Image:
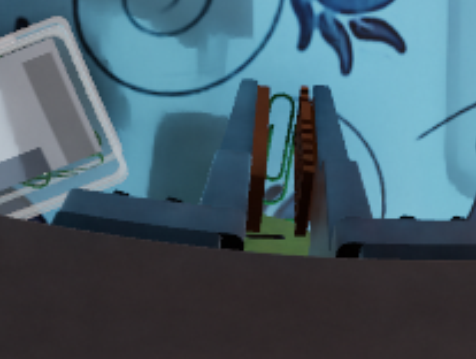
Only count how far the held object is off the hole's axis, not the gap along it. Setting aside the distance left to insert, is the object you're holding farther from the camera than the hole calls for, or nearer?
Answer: Nearer
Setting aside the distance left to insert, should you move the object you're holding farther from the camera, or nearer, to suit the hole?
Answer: Farther
